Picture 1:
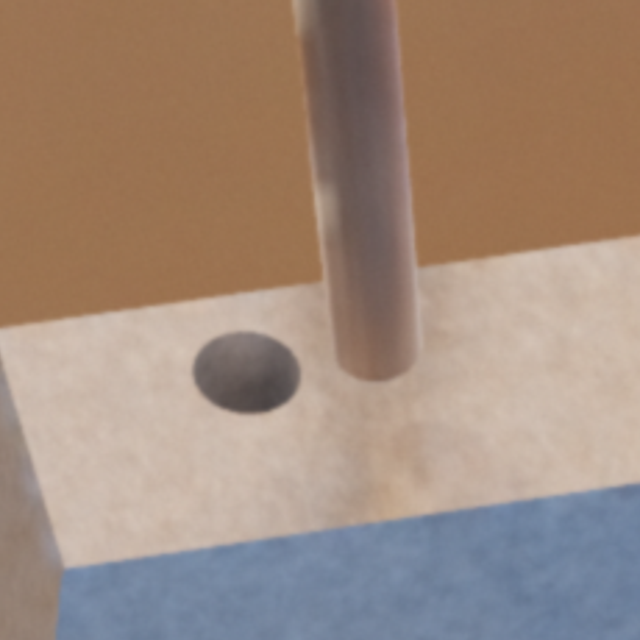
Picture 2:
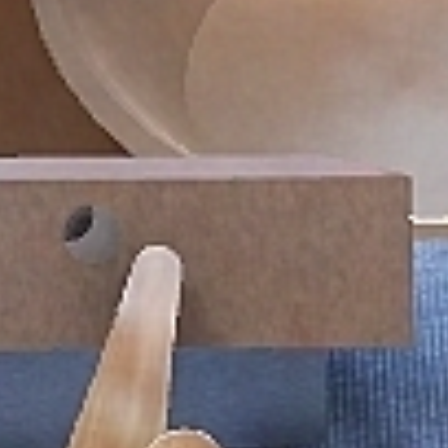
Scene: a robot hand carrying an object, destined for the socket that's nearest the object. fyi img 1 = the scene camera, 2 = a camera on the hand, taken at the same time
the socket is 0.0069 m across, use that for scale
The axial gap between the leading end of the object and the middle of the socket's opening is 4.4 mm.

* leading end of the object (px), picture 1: (377, 356)
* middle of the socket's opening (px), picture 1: (246, 372)
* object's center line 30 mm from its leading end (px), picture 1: (351, 77)
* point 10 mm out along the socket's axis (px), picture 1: (257, 269)
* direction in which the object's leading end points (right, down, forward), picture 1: [0.06, 0.57, 0.82]
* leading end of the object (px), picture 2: (157, 268)
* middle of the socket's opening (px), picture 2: (92, 233)
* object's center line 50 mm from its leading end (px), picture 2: (139, 347)
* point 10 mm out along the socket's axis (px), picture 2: (99, 239)
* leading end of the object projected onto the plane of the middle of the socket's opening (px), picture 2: (153, 265)
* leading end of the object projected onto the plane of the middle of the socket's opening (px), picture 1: (372, 401)
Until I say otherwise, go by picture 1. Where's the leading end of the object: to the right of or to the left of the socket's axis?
right
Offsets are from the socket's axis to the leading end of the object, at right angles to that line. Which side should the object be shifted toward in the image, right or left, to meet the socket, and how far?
Left, 8.1 mm
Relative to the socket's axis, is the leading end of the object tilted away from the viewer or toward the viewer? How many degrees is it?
away, 7 degrees
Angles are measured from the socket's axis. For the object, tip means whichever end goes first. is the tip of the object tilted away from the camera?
yes
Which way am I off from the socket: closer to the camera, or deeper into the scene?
Closer to the camera.
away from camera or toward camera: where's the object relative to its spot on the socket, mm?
toward camera, 1.2 mm
